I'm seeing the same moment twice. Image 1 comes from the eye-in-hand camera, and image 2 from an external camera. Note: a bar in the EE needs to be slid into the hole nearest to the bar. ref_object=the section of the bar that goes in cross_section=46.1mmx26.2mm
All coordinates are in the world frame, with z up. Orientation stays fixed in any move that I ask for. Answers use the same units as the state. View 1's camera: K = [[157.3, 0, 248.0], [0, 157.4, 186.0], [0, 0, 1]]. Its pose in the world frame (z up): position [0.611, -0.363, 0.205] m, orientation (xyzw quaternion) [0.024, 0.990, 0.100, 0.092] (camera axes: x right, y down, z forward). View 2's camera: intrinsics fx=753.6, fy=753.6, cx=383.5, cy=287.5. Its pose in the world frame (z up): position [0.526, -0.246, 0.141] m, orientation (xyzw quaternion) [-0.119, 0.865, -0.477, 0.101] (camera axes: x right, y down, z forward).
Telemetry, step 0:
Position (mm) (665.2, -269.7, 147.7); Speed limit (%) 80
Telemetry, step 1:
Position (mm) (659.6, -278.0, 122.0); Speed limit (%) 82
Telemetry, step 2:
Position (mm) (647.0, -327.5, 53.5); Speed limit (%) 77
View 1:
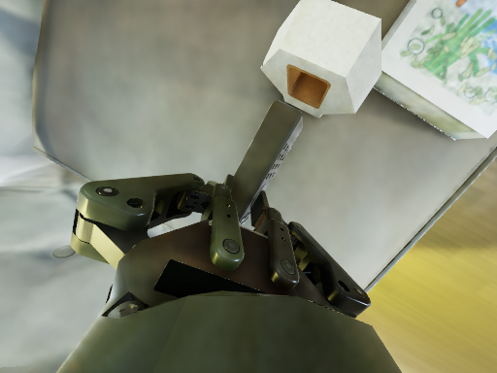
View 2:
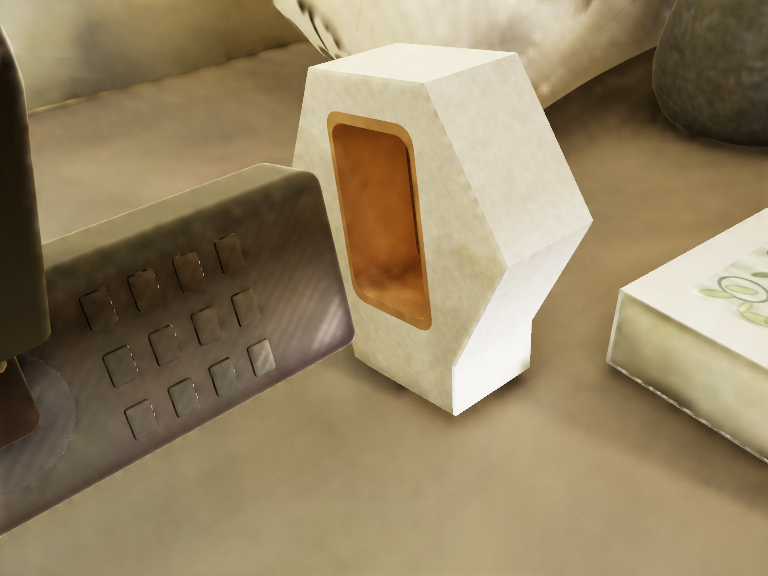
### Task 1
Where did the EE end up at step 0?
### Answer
(665.2, -269.7, 147.7)
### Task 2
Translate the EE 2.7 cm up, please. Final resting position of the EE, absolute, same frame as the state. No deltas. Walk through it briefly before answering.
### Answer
Now at (647.0, -327.5, 53.5)
Move by (0.0, 0.0, 27.0)
x: 647.0 + 0.0 = 647.0
y: -327.5 + 0.0 = -327.5
z: 53.5 + 27.0 = 80.5
Final answer: (647.0, -327.5, 80.5)
